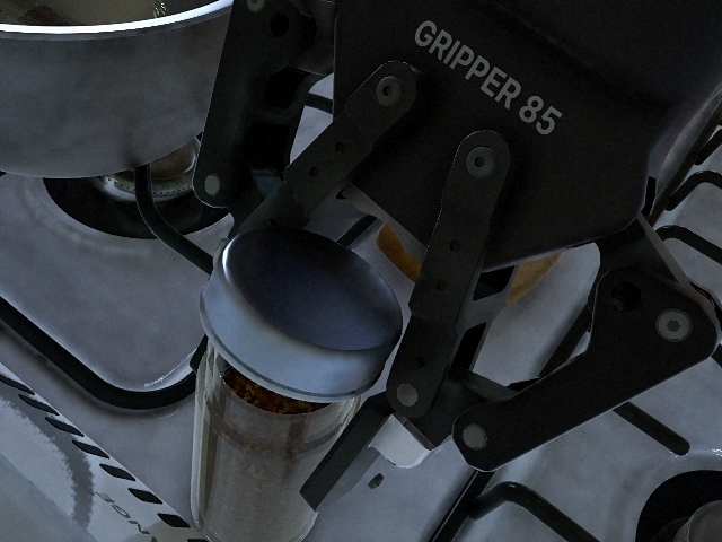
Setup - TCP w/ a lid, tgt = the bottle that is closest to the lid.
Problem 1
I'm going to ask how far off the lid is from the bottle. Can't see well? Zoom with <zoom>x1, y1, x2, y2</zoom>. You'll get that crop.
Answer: <zoom>170, 180, 470, 480</zoom>
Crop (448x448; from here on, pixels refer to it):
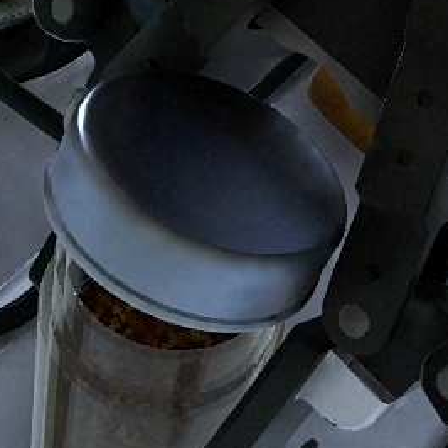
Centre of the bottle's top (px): [175, 253]
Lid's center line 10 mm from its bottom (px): [208, 175]
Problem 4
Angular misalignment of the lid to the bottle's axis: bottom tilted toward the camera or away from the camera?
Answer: Toward
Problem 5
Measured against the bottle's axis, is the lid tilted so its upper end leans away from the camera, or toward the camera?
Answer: Away
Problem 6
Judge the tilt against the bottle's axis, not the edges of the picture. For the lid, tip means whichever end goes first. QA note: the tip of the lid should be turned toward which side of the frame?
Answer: Right
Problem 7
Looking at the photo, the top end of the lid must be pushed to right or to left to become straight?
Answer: left
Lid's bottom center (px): [184, 221]
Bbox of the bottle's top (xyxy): [55, 160, 291, 359]
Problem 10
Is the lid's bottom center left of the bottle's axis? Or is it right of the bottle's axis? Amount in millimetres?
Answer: 0.4 mm right
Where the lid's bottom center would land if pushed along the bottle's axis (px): [177, 255]
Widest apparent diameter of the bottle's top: 239 px
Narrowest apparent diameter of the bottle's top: 198 px
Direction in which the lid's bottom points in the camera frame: [-0.41, 0.75, 0.52]
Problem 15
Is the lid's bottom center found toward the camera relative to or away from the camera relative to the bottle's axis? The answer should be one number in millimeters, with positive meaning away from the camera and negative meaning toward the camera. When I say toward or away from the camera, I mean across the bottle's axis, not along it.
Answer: -0.3
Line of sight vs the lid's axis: 52°
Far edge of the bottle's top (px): [195, 162]
